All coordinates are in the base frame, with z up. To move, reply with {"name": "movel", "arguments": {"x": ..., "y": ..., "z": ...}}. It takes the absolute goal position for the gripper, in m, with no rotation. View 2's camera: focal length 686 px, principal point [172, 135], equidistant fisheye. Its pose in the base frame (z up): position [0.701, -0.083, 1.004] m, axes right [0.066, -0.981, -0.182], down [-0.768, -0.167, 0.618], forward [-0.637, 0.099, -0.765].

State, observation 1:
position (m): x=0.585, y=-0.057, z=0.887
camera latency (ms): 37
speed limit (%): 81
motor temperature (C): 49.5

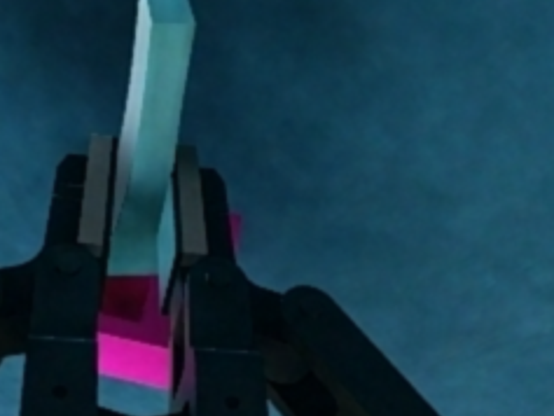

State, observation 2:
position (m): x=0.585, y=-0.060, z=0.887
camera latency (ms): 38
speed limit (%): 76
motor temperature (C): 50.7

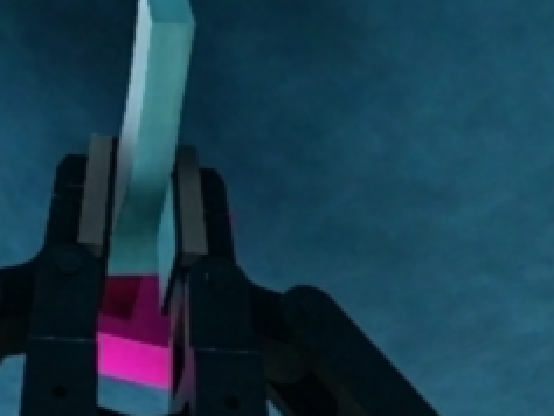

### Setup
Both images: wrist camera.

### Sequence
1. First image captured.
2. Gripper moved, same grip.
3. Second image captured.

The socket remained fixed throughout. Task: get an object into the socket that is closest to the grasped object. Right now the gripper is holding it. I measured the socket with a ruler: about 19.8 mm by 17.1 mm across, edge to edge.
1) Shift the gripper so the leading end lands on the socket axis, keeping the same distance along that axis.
{"name": "movel", "arguments": {"x": 0.585, "y": -0.056, "z": 0.878}}

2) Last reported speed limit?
76%

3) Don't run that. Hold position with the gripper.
{"name": "movel", "arguments": {"x": 0.585, "y": -0.060, "z": 0.887}}
